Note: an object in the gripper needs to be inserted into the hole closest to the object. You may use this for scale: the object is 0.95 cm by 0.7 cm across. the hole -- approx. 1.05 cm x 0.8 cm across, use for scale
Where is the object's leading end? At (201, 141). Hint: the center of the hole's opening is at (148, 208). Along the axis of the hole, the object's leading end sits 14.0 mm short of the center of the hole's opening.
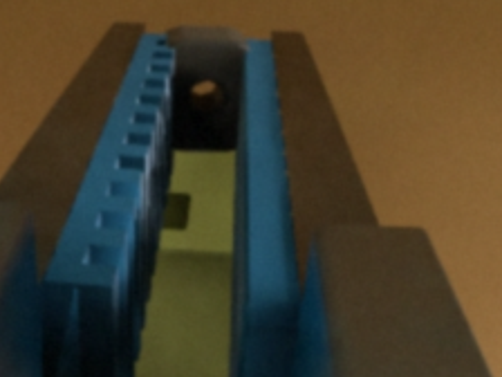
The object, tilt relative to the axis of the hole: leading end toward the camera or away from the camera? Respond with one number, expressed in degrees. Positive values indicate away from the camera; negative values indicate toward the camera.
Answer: -9

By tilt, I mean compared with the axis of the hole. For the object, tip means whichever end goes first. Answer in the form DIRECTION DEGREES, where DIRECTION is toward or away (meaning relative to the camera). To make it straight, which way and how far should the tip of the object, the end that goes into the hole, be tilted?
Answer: away 9

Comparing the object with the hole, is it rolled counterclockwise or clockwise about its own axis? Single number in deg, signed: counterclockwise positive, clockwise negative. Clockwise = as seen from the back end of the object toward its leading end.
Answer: 8

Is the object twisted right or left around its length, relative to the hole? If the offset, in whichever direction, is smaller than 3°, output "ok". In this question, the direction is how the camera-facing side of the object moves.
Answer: Right

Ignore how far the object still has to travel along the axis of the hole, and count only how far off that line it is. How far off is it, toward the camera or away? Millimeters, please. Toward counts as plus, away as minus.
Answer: +6.2 mm

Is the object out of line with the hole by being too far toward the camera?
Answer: Yes

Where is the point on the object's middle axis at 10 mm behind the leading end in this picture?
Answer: (205, 55)

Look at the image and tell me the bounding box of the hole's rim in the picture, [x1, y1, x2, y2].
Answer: [102, 188, 191, 230]

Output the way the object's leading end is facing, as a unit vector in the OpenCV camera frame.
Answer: [-0.04, 0.94, 0.33]

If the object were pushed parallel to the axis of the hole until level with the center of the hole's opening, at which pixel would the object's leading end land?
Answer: (197, 239)

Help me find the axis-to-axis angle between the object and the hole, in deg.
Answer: 9°
